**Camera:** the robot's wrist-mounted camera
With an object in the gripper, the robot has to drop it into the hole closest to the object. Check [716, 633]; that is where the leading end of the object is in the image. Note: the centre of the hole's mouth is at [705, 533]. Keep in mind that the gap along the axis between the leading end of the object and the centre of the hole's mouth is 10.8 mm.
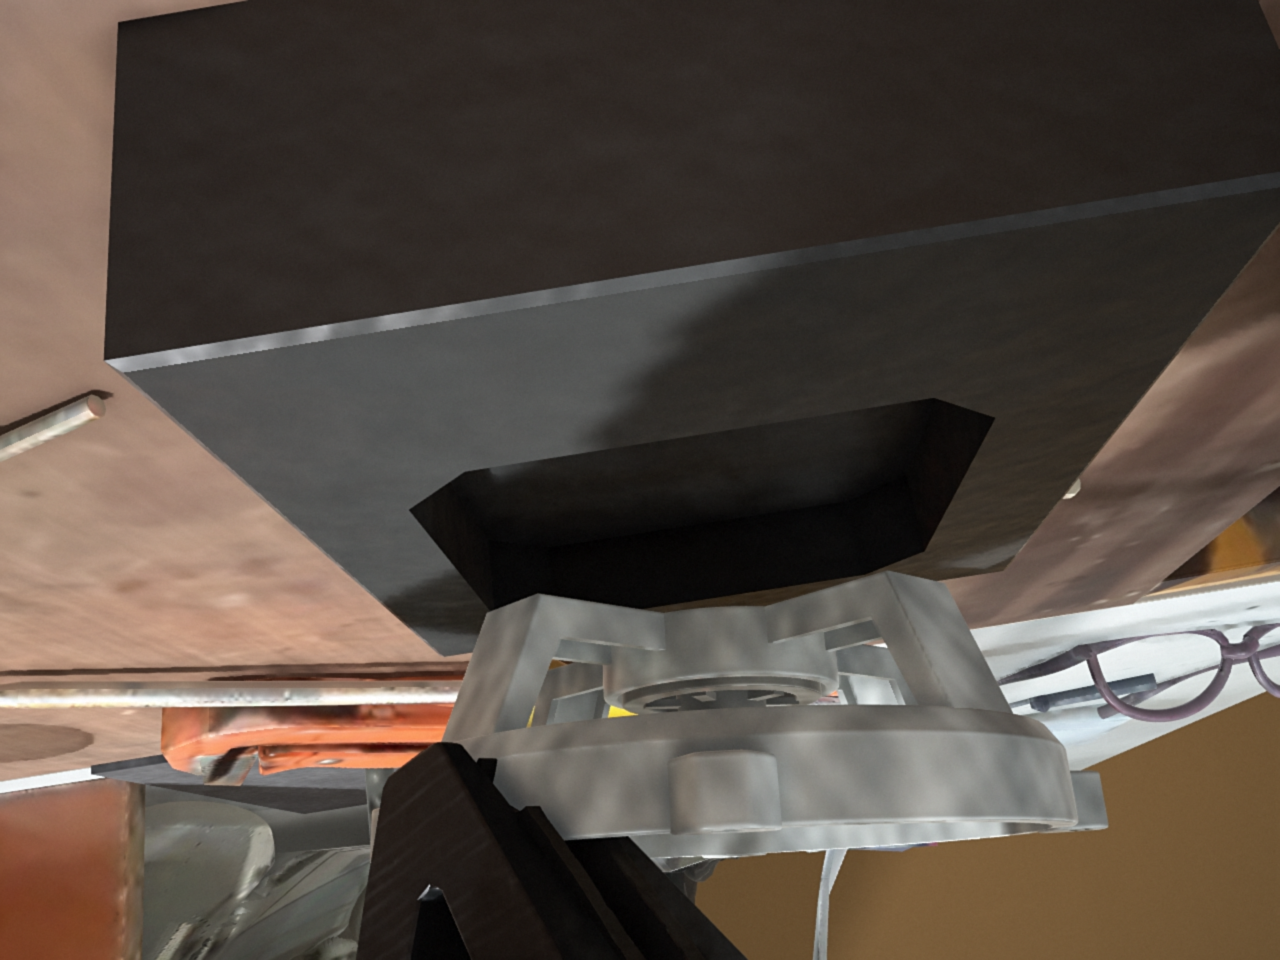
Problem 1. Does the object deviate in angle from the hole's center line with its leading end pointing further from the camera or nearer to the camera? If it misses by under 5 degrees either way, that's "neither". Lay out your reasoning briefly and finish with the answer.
Leading end at [716, 633]
20 mm back along its center line: [726, 776]
If it were straight, that would be at [740, 775]
The difference has a component of 0.2 px further from the camera
At about 0.81 px/mm, that's 0.2 / 0.81 = 0.2 mm
Its back end leans asin(0.2 / 20) = 1° that way, so its leading end points nearer to the camera
So: neither

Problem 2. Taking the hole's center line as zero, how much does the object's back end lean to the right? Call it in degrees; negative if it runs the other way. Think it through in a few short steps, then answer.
Leading end at [716, 633]
20 mm back along its center line: [726, 776]
If it were straight, that would be at [740, 775]
The difference has a component of 13.7 px to the left
At about 7.3 px/mm, that's 13.7 / 7.3 = 1.9 mm
Its back end leans asin(1.9 / 20) = 5° that way, so its leading end points to the right
So: -5

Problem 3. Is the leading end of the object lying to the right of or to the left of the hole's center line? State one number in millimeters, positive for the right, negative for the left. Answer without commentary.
-0.7

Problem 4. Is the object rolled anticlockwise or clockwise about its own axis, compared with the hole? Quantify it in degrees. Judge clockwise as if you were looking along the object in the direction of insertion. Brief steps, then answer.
Across its leading end, its midline runs from [514, 646] to [924, 620]
Matched to the hole, that would run from [514, 645] to [923, 620]
So it's rolled about 1° anticlockwise
So: 1 degree anticlockwise

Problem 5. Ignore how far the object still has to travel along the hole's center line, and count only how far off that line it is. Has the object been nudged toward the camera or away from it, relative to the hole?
Away from it

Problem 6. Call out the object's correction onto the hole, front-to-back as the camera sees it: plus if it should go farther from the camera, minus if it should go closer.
-13.2 mm
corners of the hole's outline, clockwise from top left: [387, 483], [1012, 385], [916, 566], [505, 630]
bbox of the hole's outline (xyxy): [387, 385, 1012, 630]
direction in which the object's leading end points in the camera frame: [-0.04, -0.94, 0.34]
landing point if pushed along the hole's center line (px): [705, 562]
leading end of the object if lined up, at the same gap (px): [718, 610]
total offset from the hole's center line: 13.2 mm
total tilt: 5 degrees
